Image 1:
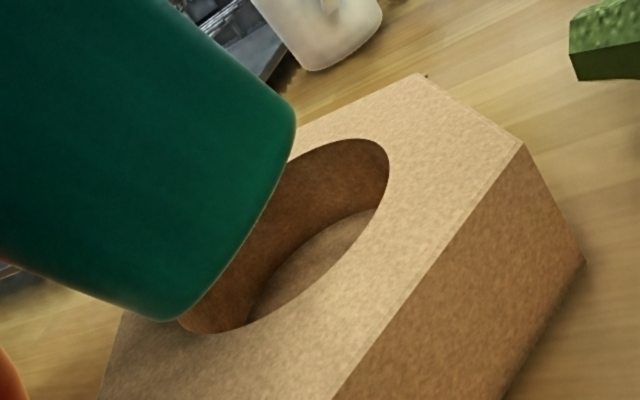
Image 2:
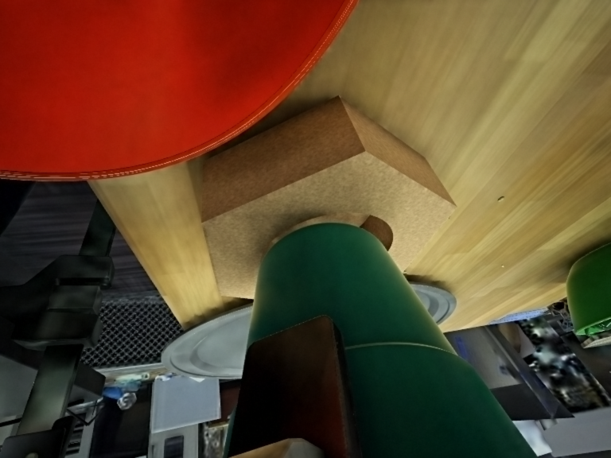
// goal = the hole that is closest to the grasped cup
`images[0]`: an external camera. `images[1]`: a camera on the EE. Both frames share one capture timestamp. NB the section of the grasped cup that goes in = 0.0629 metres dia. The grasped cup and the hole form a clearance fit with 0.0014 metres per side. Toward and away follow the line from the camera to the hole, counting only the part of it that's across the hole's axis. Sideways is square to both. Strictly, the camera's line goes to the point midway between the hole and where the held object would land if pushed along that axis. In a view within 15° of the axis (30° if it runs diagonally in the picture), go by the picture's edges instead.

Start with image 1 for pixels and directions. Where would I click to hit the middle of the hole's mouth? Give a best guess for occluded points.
[275, 224]

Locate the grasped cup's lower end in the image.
[231, 214]

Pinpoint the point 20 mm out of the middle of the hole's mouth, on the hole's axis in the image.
[225, 166]

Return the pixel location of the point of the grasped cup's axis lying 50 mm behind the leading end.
[28, 93]

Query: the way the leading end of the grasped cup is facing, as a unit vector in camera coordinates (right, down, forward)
[0.80, 0.52, 0.32]

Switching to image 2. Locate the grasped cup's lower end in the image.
[323, 272]

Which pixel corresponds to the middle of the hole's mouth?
[327, 256]

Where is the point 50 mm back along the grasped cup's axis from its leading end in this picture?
[349, 385]

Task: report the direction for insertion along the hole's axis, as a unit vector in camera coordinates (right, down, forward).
[-0.19, -0.80, 0.58]

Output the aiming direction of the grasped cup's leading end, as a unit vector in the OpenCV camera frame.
[-0.11, -0.58, 0.81]

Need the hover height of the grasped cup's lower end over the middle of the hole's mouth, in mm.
10.5 mm

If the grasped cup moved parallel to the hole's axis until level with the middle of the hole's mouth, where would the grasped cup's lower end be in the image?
[318, 253]

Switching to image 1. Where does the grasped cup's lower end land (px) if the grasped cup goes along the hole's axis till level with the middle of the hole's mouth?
[257, 243]

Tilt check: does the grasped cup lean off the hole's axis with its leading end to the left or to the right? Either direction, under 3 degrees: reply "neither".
Right

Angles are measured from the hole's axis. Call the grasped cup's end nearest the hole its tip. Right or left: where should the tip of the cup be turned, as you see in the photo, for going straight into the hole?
left

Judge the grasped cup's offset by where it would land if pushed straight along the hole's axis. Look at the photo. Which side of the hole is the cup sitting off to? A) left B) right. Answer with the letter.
A

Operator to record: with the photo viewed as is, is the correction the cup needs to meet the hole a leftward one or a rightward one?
Rightward

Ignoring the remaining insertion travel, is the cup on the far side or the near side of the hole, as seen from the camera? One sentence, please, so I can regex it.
It is on the near side.

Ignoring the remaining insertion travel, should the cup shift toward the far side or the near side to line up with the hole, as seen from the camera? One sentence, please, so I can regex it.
It should shift toward the far side.

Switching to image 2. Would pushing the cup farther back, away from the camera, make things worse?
No

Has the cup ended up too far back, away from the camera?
No
